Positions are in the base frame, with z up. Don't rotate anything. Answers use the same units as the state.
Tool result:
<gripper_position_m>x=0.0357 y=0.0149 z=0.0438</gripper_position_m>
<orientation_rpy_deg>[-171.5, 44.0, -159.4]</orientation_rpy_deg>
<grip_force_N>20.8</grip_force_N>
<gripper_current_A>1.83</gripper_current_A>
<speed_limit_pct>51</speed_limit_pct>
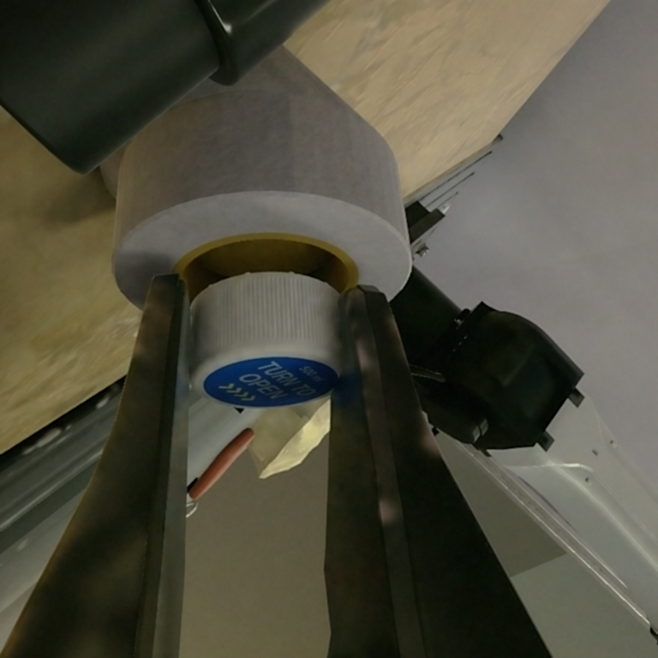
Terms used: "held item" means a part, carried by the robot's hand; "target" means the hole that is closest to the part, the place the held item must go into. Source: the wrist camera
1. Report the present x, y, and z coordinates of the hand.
x=0.0357 y=0.0149 z=0.0438
